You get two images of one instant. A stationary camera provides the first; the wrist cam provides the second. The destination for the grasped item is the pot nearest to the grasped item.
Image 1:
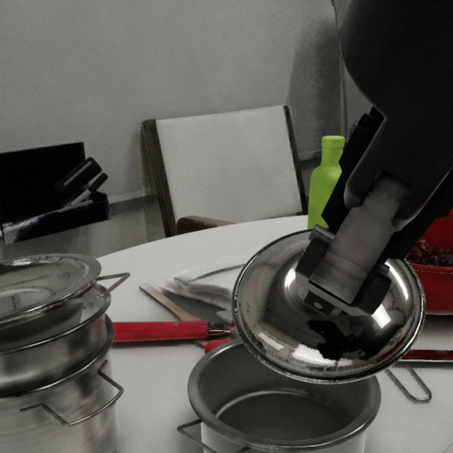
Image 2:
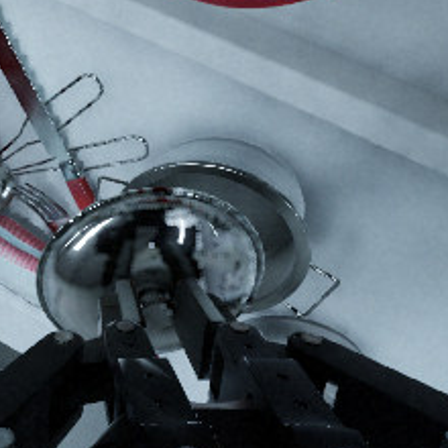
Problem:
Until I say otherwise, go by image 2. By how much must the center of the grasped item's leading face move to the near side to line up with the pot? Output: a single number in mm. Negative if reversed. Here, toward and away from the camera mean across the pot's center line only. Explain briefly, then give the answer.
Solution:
Image 2: leading end at [147, 283], pot at [200, 249]
Image 1: leading end at [324, 298], pot at [282, 380]
Let g be the gap along the axis, d the offset away from image 2's camera, and s the offset to the right in image 2
s ≈ -15.7 mm
In image 2 it looks 21.0 mm out along the axis: 0.69 g + 0.72 d + 0.04 s = 21.0
In image 1 it looks 20.5 mm across the axis (right is positive): -0.82 d - 0.57 s = 20.5
Solving: g = 46.0 mm, d = -14.1 mm
Answer: -14.1
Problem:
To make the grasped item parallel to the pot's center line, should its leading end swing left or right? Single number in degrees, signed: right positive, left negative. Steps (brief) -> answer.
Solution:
Leading end at [147, 283]
10 mm back along its center line: [150, 300]
If it were straight, that would be at [139, 300]
The difference has a component of 10.4 px right
At about 2.47 px/mm, that's 10.4 / 2.47 = 4.2 mm
Its tail end leans asin(4.2 / 10) = 25° that way, so its leading end points left
Answer: 25
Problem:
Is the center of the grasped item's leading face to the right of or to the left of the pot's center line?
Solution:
left
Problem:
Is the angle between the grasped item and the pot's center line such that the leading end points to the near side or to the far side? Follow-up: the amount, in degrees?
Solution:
far side, 11 degrees
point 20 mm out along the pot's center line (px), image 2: [189, 276]
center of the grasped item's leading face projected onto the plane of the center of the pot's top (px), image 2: [179, 218]
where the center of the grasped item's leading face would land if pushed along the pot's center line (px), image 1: [321, 376]
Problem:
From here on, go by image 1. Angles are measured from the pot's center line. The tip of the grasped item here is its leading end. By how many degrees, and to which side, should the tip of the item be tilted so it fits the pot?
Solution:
4° to the left
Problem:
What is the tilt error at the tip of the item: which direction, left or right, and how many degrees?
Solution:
Right, 4°
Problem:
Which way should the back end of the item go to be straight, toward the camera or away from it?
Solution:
Away from the camera, by 27°.
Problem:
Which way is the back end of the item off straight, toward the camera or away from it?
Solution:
Toward the camera, by 27°.
